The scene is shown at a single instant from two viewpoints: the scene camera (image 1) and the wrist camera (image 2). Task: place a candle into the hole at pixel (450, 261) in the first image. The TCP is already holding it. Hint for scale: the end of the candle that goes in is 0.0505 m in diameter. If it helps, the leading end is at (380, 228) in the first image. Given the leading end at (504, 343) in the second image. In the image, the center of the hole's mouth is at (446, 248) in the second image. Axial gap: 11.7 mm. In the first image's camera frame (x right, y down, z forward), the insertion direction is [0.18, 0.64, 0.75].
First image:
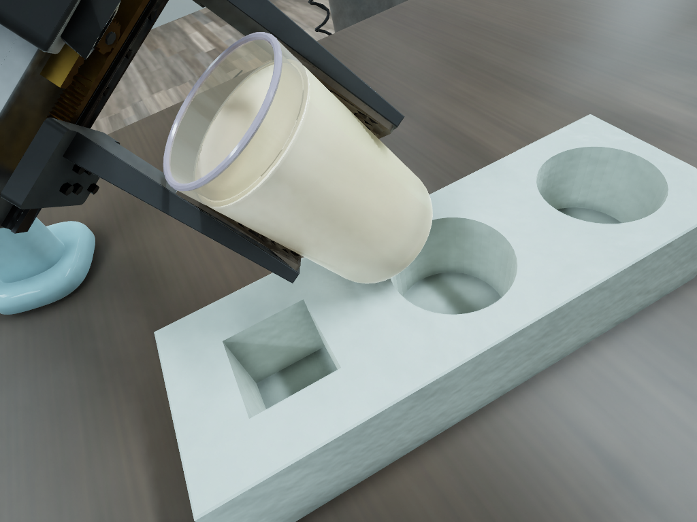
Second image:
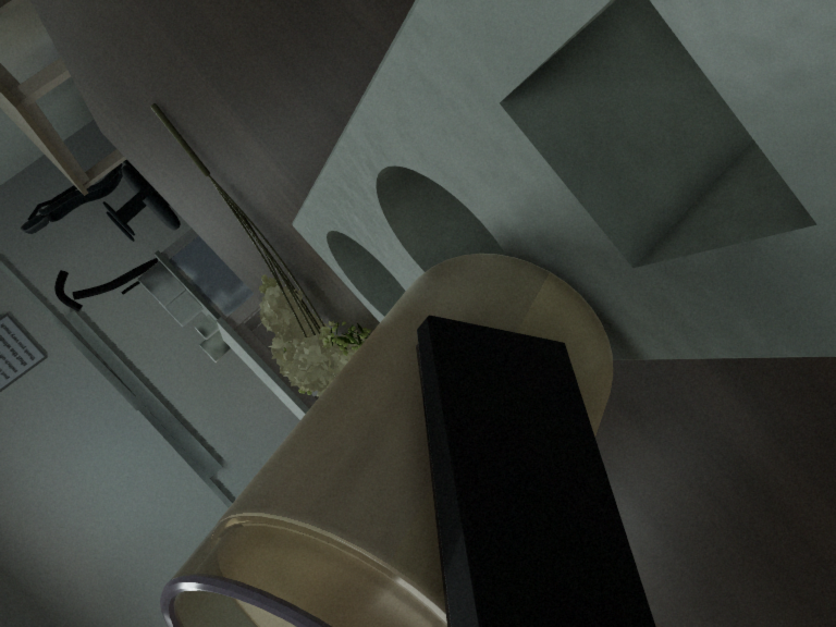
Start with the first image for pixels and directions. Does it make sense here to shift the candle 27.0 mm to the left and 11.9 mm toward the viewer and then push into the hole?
Not yet. That move goes the wrong way. Tilt the candle's tail end 27° to the right and 13° away from the viewer, pivoting on its leading end. Move the candle 27.0 mm to the right and 11.9 mm toward the viewer. Then push it straight in.
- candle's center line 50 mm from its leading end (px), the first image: (298, 168)
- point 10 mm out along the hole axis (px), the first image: (450, 245)
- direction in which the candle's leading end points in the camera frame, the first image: [0.61, 0.35, 0.71]
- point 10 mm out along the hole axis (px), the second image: (419, 274)
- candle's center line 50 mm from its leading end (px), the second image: (409, 514)
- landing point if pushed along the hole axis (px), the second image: (537, 310)
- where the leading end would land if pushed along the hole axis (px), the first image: (384, 247)
